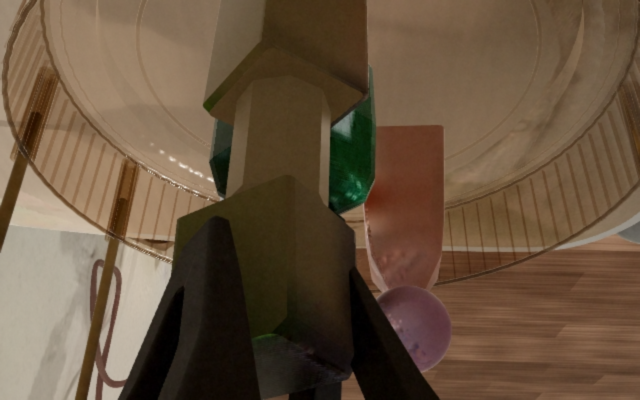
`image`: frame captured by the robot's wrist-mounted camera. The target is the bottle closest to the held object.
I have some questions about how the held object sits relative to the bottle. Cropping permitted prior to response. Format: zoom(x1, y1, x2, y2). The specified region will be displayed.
zoom(80, 50, 430, 400)
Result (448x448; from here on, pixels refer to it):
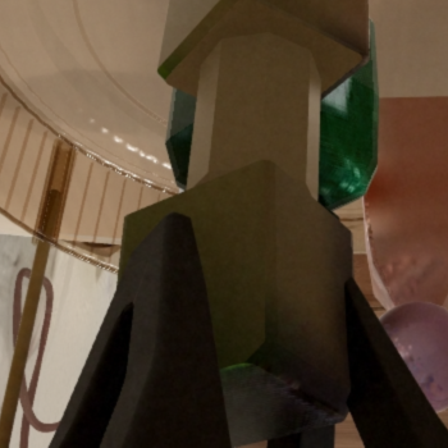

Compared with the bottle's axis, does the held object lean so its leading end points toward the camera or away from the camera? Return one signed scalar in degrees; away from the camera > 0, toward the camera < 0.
4

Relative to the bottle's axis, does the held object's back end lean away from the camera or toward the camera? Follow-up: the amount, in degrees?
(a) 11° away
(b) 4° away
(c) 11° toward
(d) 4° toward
d

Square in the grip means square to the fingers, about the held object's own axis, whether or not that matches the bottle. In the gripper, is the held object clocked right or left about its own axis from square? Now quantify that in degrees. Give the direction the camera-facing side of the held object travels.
Right, 23°

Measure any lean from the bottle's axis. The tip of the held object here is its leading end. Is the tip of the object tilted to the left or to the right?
The tip is tilted to the left.

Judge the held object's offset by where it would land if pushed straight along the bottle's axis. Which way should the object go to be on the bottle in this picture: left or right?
right
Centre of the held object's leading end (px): [239, 227]
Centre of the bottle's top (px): [251, 202]
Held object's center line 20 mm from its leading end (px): [235, 331]
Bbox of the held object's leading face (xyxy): [118, 156, 356, 284]
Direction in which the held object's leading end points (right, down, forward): [-0.01, -0.81, 0.58]
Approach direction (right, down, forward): [0.03, -0.85, 0.52]
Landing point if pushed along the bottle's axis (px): [241, 201]
